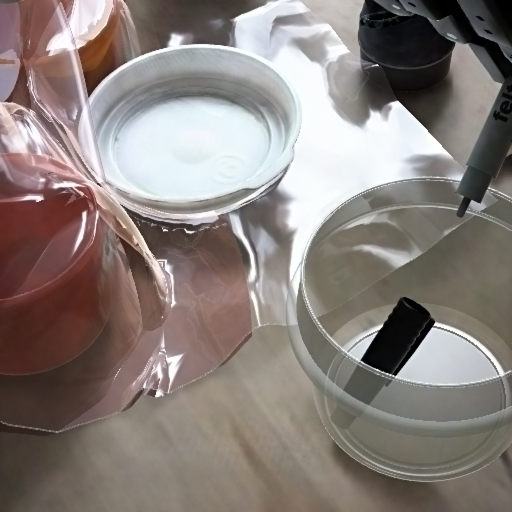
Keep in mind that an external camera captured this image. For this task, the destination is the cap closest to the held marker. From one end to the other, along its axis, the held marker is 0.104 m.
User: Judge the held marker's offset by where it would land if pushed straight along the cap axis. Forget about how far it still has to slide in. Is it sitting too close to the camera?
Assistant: Yes

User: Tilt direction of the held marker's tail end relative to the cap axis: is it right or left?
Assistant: Left

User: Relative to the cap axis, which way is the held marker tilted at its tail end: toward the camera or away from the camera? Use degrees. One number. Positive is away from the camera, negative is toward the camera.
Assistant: 7

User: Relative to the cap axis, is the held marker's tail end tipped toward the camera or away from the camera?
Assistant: Away
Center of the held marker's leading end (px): (458, 217)
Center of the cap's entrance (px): (416, 306)
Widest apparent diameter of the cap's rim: 32 px
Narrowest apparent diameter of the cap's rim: 7 px
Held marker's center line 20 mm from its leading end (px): (484, 162)
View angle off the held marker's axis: 89 degrees
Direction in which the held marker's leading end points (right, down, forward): [-0.41, 0.90, 0.11]
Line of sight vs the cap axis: 78 degrees
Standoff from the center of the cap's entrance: 34.2 mm
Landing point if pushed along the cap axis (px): (403, 301)
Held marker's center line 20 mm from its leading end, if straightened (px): (491, 166)
